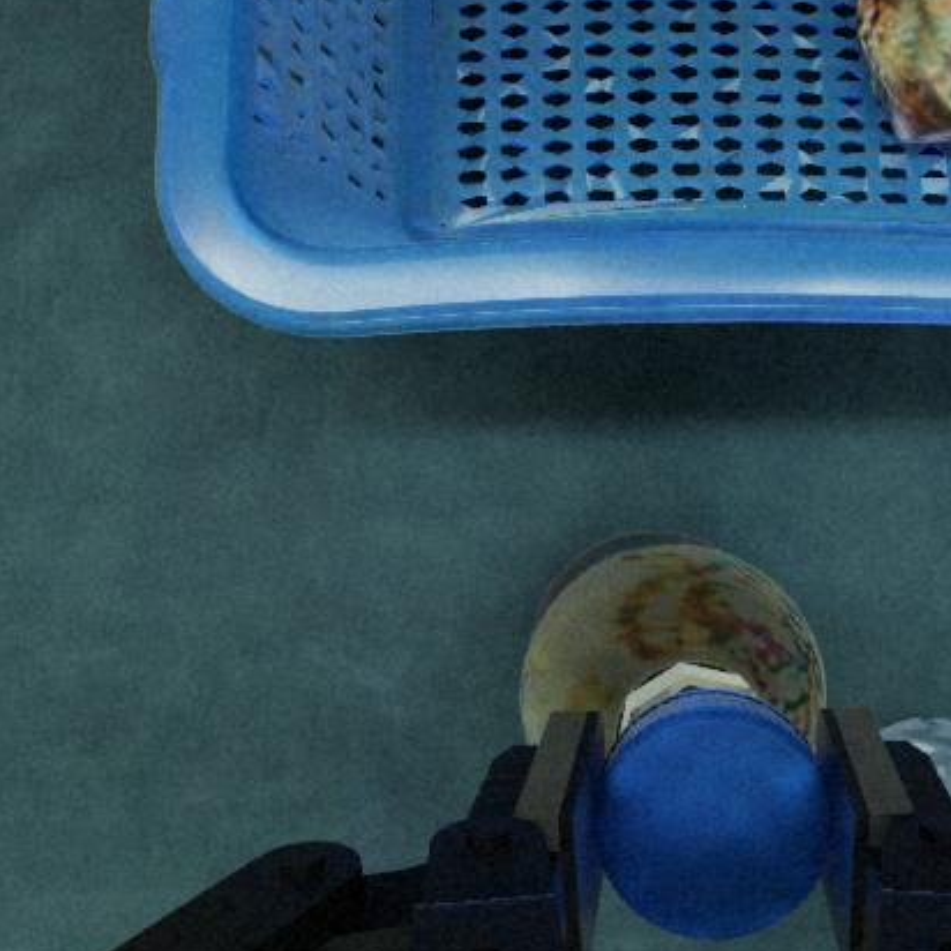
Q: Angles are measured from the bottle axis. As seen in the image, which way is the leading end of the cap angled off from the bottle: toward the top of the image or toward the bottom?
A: bottom
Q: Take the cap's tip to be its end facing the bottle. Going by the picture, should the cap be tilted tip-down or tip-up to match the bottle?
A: tip-up
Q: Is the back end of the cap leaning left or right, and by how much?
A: Left, 5°
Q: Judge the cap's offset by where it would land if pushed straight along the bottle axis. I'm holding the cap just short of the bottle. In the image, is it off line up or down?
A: down
